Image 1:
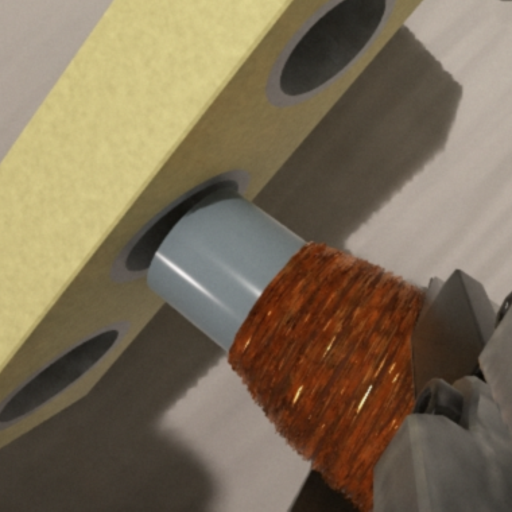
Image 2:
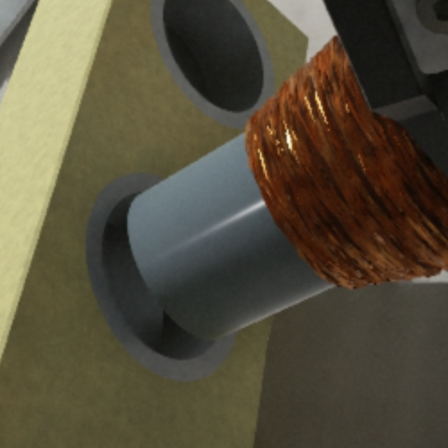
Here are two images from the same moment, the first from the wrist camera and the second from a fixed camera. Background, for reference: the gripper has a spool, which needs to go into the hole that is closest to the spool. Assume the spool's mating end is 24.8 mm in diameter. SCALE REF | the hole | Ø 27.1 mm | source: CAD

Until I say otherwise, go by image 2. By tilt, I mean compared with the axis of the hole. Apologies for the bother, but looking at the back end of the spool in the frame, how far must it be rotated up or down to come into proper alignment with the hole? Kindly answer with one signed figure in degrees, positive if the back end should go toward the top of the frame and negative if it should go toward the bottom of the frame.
-6.7°

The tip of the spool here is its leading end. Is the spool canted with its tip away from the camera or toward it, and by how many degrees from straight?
Tip toward the camera, 10.9°

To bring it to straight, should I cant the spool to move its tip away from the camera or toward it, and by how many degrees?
Tip away from the camera, 10.9°

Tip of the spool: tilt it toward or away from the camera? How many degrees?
Away, 10.9°
